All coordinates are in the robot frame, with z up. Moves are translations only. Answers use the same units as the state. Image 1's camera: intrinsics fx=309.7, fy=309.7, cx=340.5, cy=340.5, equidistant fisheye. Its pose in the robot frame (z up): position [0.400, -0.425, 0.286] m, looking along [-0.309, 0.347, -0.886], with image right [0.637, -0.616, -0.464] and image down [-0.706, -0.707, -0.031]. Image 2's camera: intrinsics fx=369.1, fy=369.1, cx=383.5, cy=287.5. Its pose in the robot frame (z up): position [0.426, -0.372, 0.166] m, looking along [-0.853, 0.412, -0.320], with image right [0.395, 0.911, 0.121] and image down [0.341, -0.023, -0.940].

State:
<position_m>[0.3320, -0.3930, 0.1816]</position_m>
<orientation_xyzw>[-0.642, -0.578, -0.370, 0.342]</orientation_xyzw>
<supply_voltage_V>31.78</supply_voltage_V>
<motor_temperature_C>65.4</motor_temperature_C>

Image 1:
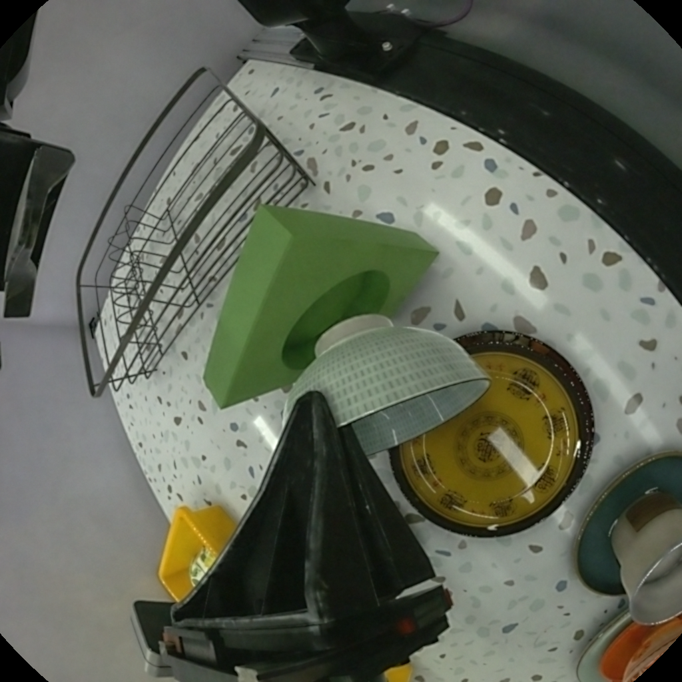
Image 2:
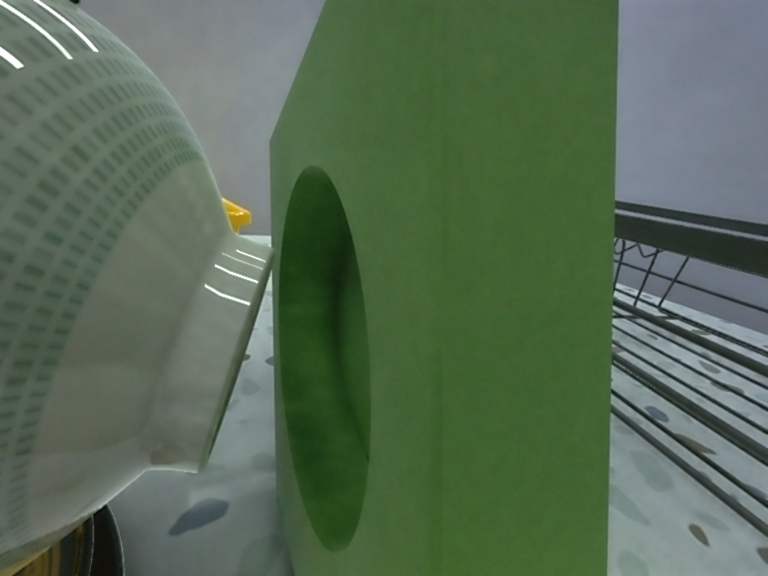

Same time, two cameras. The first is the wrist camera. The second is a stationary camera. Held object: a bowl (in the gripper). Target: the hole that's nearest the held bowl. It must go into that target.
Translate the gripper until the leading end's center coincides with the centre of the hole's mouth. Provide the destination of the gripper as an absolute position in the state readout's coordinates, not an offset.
[0.3315, -0.3794, 0.1815]
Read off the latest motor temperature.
65.4 C
